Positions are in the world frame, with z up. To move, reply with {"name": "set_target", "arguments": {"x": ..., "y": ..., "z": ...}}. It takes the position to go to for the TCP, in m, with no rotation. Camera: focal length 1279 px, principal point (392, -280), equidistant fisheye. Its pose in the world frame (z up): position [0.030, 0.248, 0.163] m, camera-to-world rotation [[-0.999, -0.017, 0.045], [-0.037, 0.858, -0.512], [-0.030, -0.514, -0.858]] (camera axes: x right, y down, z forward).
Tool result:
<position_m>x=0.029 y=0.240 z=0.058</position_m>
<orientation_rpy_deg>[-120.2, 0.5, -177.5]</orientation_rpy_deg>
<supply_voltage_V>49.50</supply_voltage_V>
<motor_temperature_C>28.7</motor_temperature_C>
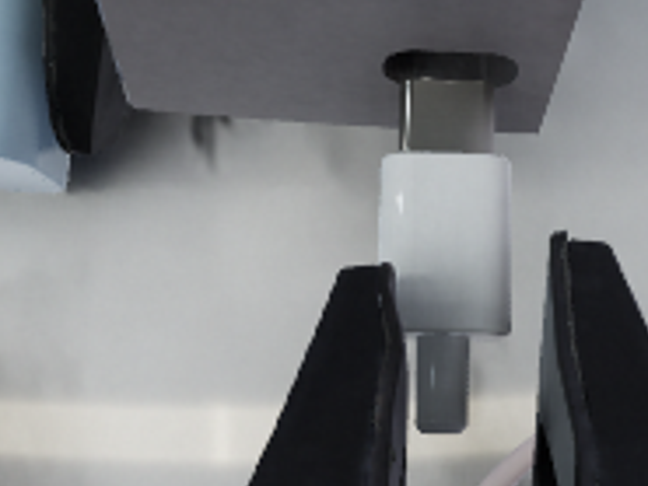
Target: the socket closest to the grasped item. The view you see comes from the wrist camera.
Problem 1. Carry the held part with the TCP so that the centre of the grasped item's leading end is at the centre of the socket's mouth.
{"name": "set_target", "arguments": {"x": 0.029, "y": 0.239, "z": 0.059}}

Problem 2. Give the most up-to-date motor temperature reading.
28.7 C
